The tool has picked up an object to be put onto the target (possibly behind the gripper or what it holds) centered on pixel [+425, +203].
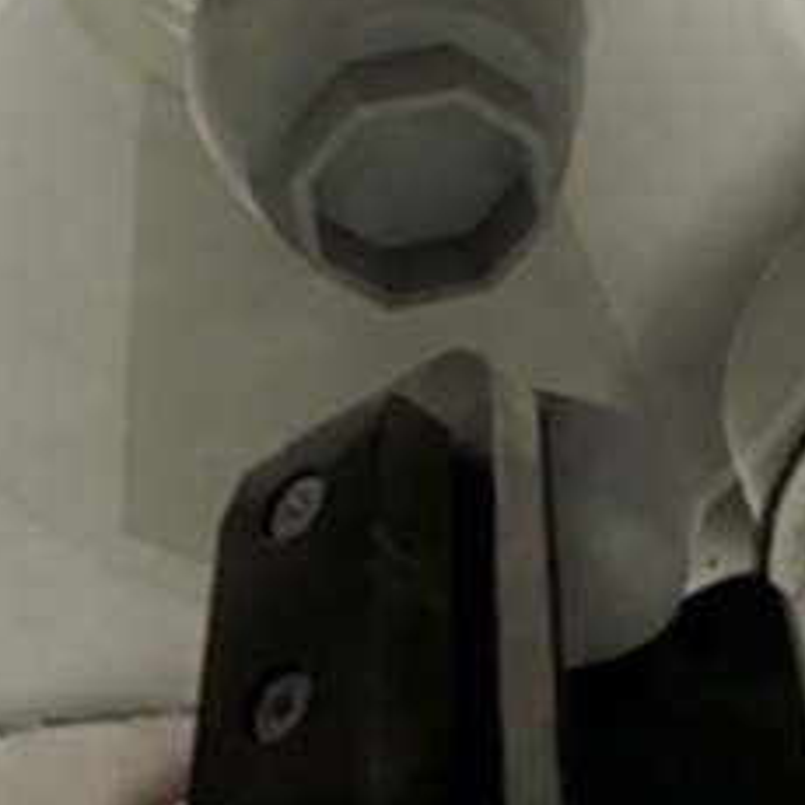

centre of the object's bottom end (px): (516, 491)
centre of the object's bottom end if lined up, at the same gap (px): (475, 397)
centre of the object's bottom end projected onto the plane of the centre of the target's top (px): (462, 296)

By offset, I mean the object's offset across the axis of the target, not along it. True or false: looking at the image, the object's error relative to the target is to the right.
True

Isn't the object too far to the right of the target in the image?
Yes

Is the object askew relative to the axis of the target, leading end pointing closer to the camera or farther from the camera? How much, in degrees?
closer, 11 deg

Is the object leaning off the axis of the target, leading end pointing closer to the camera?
yes

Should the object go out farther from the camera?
No

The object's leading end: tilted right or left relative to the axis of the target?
right

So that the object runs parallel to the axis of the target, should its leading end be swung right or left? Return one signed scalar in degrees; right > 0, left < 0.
-19
